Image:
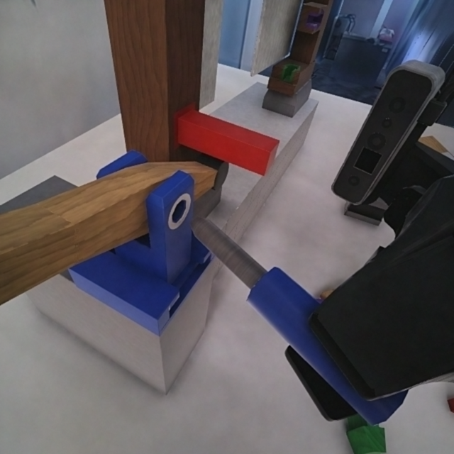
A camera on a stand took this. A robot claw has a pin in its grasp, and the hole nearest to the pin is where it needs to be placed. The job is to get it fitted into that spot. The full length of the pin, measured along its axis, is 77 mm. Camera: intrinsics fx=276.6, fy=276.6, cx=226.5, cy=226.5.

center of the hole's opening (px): (179, 211)
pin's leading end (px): (194, 220)
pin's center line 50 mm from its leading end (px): (302, 320)
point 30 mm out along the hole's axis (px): (249, 245)
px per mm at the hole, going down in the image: 2.6
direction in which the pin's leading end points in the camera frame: [-0.68, -0.59, 0.44]

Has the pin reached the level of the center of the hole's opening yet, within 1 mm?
no
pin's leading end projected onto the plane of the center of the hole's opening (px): (176, 211)
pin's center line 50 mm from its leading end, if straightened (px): (324, 283)

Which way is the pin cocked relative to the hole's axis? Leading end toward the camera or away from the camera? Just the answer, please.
away

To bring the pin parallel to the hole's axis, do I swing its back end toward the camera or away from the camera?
away

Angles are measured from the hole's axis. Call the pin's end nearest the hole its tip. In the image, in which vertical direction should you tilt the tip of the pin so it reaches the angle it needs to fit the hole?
Down

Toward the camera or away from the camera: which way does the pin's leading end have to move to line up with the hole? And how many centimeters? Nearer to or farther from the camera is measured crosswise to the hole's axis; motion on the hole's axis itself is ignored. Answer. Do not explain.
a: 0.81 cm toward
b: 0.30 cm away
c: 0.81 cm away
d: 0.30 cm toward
b

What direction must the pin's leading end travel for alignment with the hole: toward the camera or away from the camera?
away
